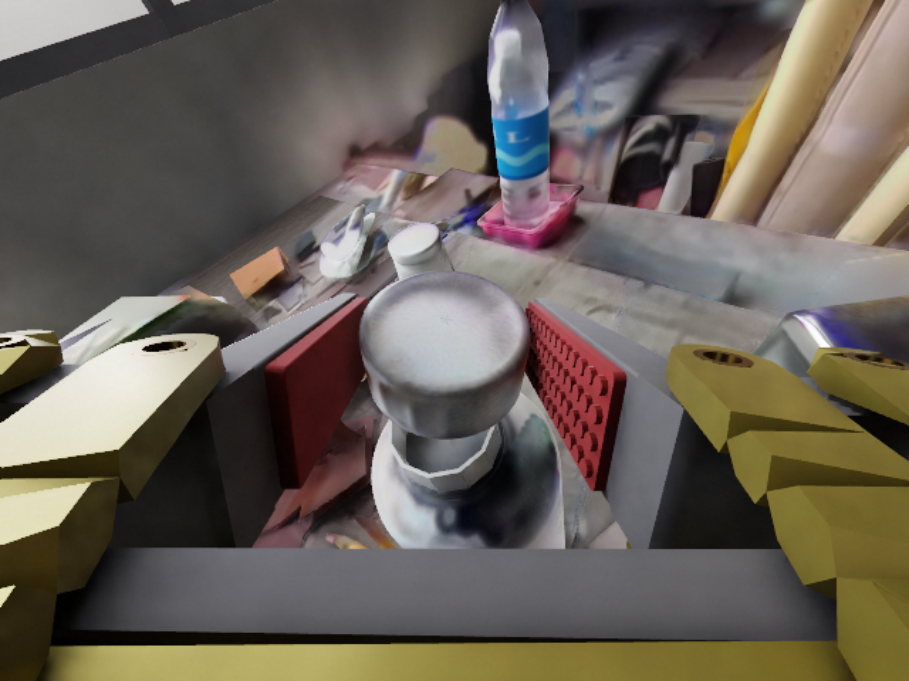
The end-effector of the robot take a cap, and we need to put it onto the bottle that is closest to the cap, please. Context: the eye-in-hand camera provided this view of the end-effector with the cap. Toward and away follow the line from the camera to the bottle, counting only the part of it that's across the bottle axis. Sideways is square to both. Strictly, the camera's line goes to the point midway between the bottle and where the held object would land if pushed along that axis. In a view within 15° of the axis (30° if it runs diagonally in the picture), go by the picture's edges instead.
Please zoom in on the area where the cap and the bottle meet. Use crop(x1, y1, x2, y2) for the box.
crop(330, 250, 600, 520)
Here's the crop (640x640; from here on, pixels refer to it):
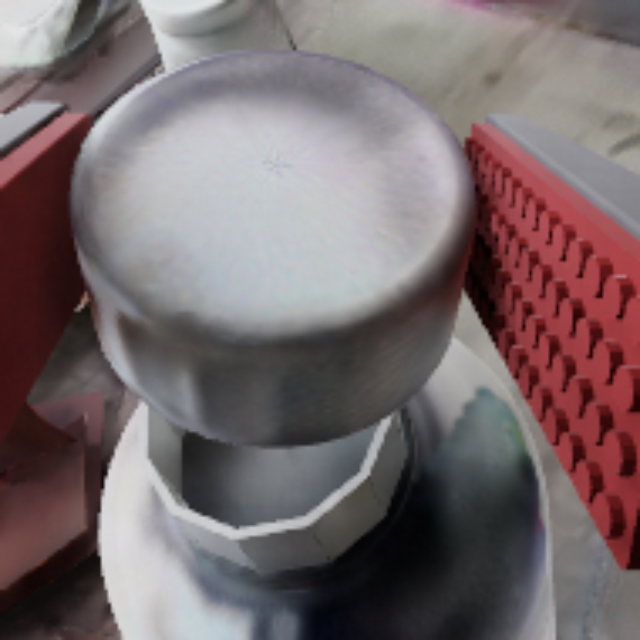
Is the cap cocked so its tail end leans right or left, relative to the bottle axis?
right
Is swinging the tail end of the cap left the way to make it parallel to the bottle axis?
yes
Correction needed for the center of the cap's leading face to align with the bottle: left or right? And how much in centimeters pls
left, 0.97 cm
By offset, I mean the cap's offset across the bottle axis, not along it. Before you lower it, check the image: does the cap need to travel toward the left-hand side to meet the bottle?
Yes
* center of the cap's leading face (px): (276,281)
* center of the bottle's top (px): (261,404)
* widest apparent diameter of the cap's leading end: 363 px
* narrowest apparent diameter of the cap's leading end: 295 px
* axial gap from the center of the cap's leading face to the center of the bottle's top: 2.81 cm
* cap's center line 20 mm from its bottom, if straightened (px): (234,183)
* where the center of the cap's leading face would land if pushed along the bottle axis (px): (318,382)
